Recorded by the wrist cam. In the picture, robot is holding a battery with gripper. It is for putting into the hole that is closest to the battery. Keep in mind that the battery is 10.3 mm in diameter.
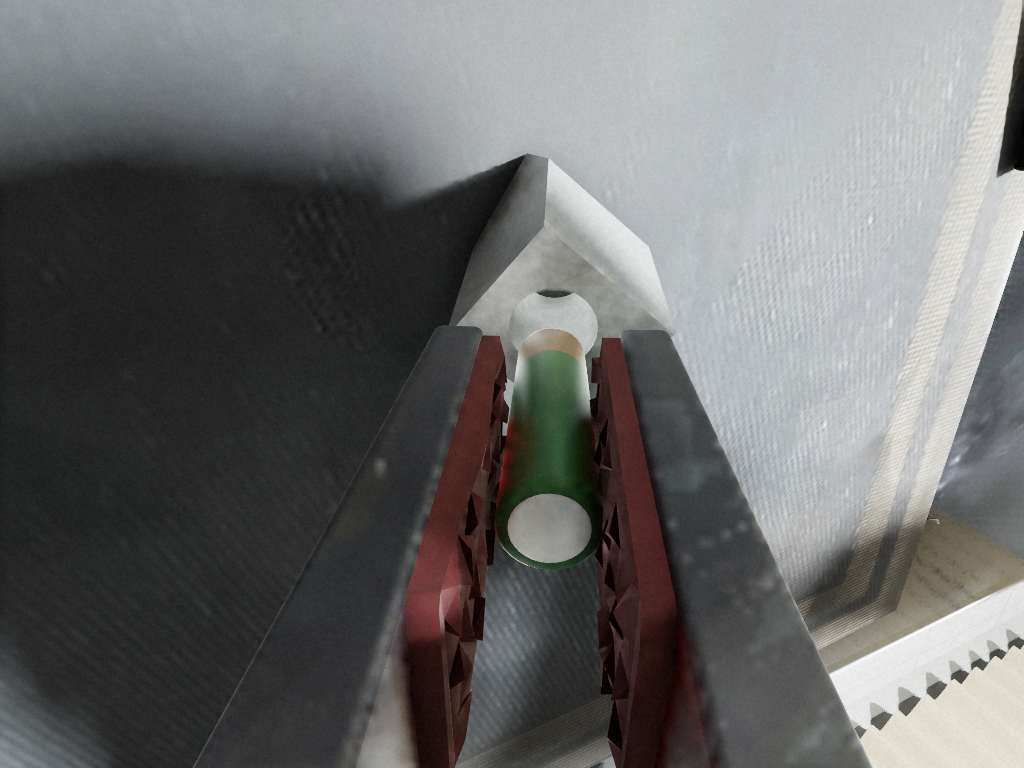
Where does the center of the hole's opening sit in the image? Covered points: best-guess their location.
(553, 329)

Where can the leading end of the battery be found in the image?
(551, 355)

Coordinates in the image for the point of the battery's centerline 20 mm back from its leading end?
(550, 412)

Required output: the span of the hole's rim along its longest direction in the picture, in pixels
89

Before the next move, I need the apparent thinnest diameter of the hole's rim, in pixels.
78

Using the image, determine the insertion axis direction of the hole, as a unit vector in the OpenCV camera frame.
[0.07, -0.55, 0.83]

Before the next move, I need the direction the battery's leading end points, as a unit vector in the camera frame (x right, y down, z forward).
[0.06, -0.40, 0.91]

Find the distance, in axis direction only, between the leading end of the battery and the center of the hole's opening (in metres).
0.005

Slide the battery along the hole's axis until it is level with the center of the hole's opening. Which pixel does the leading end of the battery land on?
(551, 341)

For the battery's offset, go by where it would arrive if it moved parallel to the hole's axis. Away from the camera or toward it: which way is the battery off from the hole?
away

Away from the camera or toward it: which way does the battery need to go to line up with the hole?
toward

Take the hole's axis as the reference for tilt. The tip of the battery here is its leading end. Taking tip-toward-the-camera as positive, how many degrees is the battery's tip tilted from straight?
-10 degrees

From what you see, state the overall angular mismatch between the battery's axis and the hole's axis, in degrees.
10
